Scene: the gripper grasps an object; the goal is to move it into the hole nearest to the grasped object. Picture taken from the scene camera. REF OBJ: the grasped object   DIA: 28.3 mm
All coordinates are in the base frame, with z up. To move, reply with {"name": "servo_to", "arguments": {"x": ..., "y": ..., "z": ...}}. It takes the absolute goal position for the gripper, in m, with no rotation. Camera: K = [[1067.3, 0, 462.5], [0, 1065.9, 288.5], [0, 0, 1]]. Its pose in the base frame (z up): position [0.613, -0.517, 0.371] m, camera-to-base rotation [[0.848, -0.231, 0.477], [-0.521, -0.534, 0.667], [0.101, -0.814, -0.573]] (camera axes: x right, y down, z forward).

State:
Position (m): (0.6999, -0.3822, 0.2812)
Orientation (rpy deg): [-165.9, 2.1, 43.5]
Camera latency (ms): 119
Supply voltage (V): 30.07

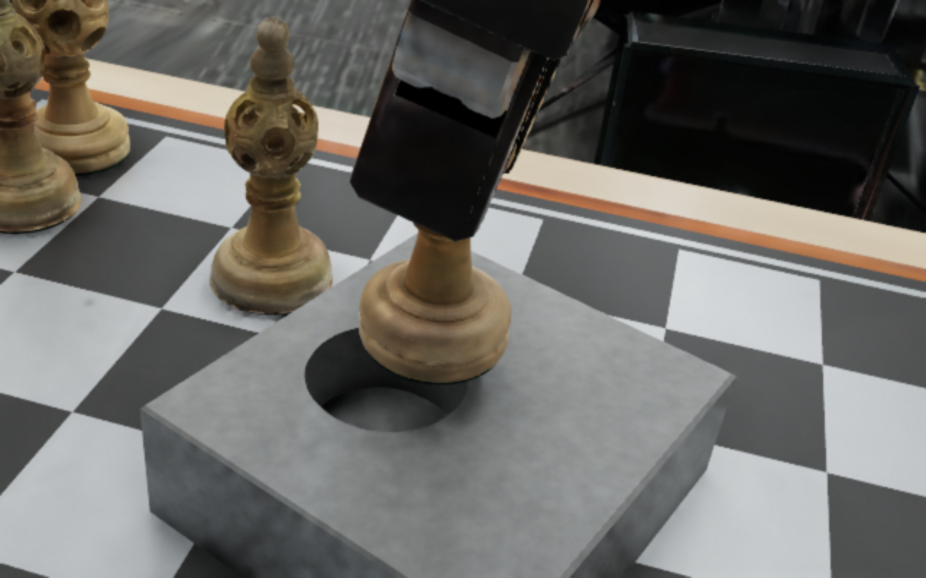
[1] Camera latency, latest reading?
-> 119 ms

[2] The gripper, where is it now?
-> (0.6999, -0.3822, 0.2812)

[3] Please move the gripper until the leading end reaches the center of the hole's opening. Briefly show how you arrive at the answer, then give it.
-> Now at (0.6999, -0.3822, 0.2812)
Move by (-0.0081, 0.0023, -0.0081)
x: 0.6999 - 0.0081 = 0.6918
y: -0.3822 + 0.0023 = -0.3799
z: 0.2812 - 0.0081 = 0.2731
Answer: {"name": "servo_to", "arguments": {"x": 0.6918, "y": -0.3799, "z": 0.2731}}
